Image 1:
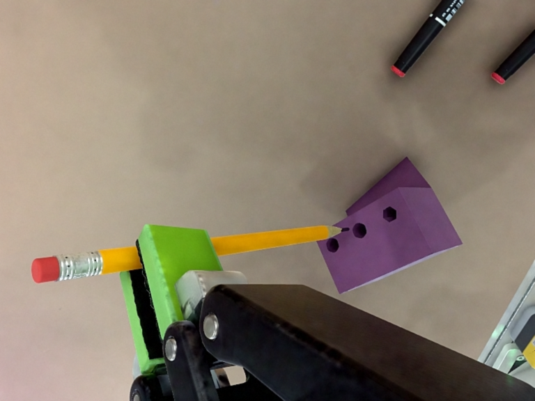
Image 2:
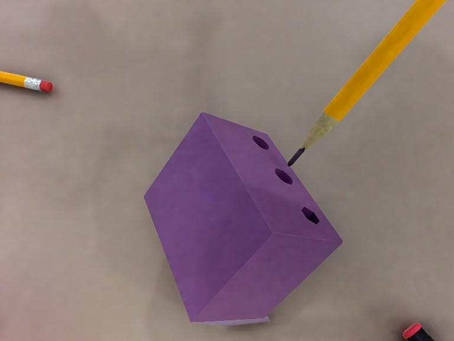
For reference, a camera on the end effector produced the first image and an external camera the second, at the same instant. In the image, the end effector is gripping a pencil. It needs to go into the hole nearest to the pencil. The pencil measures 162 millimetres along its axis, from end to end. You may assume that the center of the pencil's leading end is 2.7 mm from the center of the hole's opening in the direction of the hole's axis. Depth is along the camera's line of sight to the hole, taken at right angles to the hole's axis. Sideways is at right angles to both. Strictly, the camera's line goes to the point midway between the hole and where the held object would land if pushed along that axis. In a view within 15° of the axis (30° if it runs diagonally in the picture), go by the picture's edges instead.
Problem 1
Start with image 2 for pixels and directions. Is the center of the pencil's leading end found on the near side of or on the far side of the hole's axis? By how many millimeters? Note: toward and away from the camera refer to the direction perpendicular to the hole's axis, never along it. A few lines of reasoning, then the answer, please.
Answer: Image 2: leading end at (288, 165), hole at (283, 176)
Image 1: leading end at (348, 229), hole at (359, 230)
Let g be the gap along the axis, d the offset away from image 2's camera, and s the offset to the right in image 2
s ≈ -1.4 mm
In image 2 it looks 4.4 mm out along the axis: 0.93 g + 0.36 d = 4.4
In image 1 it looks -1.7 mm across the axis (down is positive): -0.57 d - 0.82 s = -1.7
Solving: g = 2.8 mm, d = 5.0 mm
Final answer: Far side, 5.0 mm
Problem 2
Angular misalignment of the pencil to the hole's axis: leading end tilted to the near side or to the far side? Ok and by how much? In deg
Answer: 0 deg
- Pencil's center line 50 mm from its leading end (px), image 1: (295, 236)
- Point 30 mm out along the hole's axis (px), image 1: (330, 234)
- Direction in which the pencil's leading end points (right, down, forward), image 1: [0.67, -0.02, 0.74]
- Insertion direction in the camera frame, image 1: [0.67, -0.02, 0.74]
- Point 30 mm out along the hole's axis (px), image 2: (334, 117)
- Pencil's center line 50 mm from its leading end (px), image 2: (376, 63)
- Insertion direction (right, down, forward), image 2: [-0.56, 0.71, 0.43]
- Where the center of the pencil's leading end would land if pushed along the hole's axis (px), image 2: (284, 170)
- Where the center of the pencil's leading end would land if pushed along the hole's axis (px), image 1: (351, 228)
